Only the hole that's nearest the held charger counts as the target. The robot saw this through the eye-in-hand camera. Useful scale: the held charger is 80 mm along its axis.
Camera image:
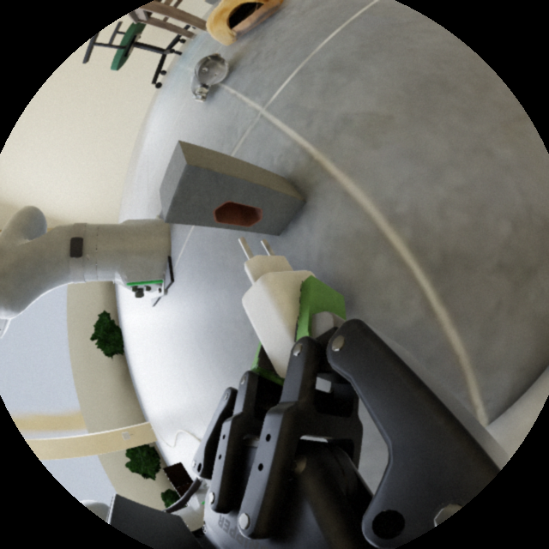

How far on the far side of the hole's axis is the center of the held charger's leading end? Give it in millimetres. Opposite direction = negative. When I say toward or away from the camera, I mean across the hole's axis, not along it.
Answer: 14
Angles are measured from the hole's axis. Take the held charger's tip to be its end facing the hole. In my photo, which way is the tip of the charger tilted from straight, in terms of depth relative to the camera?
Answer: Toward the camera
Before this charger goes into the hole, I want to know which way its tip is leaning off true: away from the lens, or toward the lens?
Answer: Toward the lens
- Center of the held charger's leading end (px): (253, 240)
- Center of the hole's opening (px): (239, 215)
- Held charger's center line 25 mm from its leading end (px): (271, 272)
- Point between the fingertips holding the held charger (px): (300, 305)
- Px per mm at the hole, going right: 1.7
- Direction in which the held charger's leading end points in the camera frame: [-0.46, -0.81, 0.37]
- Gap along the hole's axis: 12 mm
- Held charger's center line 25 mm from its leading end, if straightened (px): (271, 271)
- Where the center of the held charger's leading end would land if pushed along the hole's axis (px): (245, 227)
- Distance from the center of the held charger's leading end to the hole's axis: 14 mm
